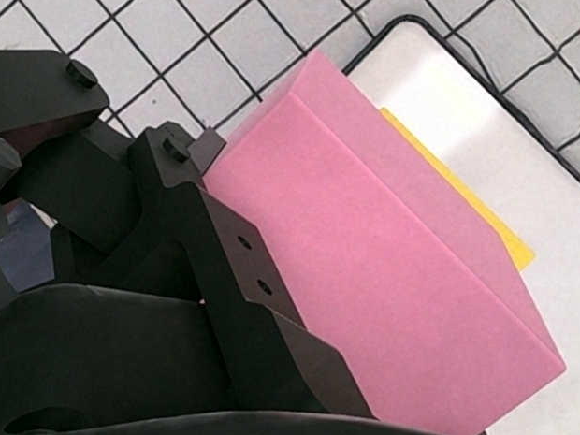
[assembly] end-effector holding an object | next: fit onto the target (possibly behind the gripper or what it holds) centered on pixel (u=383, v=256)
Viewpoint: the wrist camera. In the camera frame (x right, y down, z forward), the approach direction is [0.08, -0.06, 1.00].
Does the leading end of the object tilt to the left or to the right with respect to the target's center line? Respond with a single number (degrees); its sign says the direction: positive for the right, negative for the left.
2.2
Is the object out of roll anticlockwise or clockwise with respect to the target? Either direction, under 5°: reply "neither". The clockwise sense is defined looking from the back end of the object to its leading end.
neither
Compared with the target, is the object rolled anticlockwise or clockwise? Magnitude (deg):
Clockwise, 1.1°
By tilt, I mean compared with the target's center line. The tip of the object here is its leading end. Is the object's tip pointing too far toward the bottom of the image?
No
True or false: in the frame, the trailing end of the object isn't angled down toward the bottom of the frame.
False
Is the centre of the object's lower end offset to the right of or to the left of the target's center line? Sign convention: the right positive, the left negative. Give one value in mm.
-21.5
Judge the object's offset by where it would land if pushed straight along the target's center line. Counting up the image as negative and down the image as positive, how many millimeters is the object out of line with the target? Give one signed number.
-12.1 mm
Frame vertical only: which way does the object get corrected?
Toward the bottom
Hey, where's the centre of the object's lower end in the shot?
(315, 230)
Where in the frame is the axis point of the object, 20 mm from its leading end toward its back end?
(310, 258)
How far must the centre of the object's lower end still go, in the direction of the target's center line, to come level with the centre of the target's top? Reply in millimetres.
Unclear when looking along the axis: roughly 36 to 61 mm. A side view would help.
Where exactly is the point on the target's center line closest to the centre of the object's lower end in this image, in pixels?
(394, 275)
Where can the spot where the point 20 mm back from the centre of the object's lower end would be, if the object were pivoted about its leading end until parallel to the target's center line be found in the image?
(313, 237)
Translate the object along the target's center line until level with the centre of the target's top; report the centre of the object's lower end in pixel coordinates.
(318, 219)
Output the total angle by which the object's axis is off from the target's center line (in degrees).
15.5°
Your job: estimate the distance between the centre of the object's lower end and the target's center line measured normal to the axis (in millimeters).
24.7 mm
